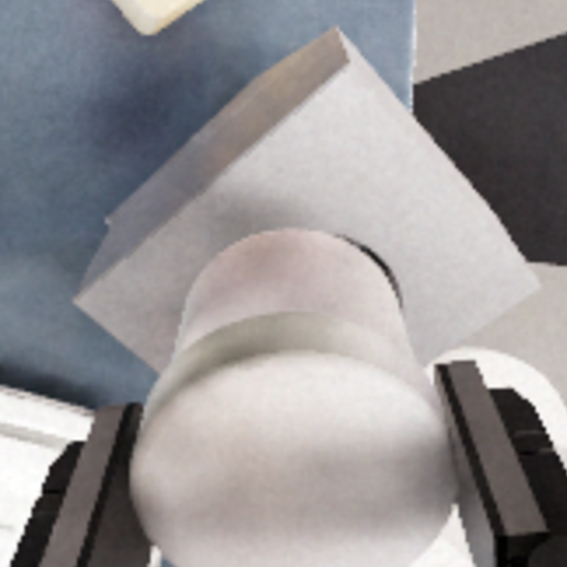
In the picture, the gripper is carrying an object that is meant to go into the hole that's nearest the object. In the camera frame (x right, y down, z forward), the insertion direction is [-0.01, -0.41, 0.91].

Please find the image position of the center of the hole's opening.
[308, 315]
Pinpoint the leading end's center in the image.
[291, 320]
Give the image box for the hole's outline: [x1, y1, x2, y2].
[214, 230, 403, 391]
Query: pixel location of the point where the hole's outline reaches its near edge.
[306, 230]
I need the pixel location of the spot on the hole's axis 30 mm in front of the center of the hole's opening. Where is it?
[312, 384]
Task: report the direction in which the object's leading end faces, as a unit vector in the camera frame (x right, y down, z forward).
[-0.02, -0.40, 0.91]
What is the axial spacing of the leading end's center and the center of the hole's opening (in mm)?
34.0
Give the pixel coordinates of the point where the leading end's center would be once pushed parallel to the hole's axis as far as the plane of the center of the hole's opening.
[290, 249]
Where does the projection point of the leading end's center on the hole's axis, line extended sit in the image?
[313, 395]
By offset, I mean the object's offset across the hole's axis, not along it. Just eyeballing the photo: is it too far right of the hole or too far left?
It's too far left.
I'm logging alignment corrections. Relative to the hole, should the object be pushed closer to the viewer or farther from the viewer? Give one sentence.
It should be pushed farther from the viewer.
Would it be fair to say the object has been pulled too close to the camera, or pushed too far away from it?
pulled
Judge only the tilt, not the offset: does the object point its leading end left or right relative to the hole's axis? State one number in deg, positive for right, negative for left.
0
